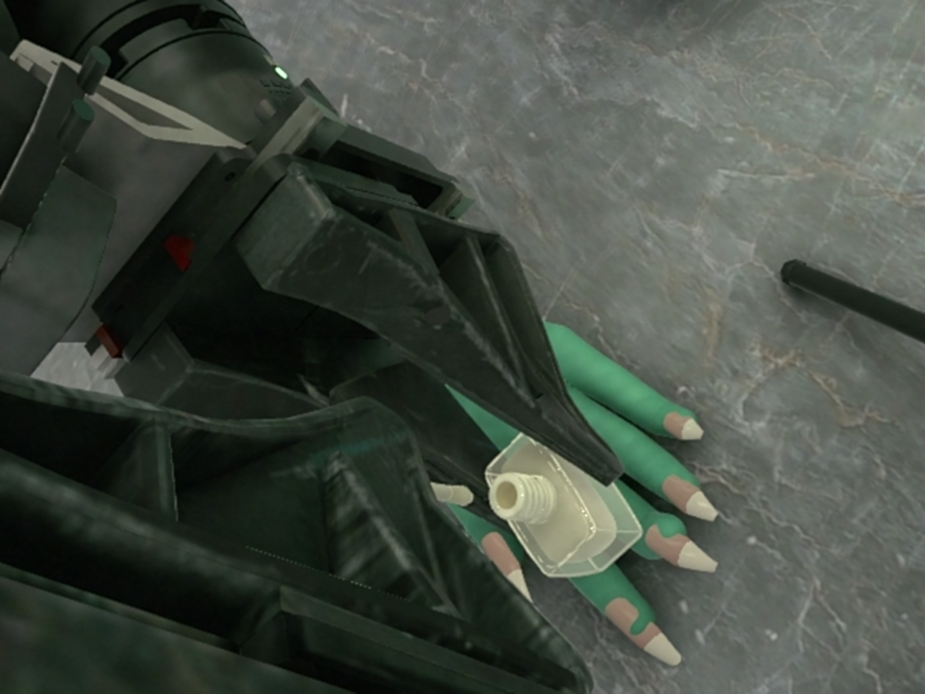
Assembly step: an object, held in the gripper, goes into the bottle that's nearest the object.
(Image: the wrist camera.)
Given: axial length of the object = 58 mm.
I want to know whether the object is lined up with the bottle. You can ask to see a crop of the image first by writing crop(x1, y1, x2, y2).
crop(400, 420, 550, 570)
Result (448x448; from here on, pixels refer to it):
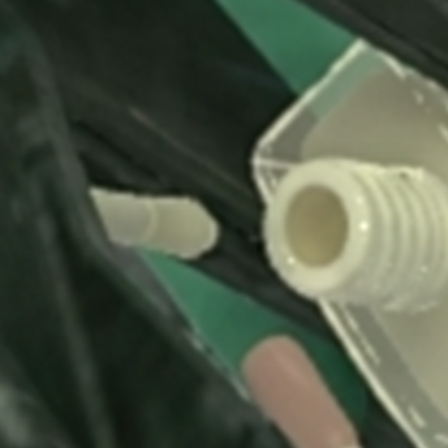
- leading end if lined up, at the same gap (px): (242, 212)
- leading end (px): (207, 231)
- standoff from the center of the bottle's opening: 10.5 mm
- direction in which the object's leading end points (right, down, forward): [0.57, 0.23, 0.79]
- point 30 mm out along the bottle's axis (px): (92, 183)

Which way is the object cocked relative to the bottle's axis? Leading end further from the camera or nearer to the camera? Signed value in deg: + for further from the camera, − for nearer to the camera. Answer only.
+1
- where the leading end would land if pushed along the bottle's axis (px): (280, 244)

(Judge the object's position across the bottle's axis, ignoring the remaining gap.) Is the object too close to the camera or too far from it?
Too far

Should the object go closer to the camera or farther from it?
Closer
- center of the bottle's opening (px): (314, 226)
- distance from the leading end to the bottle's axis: 3.7 mm
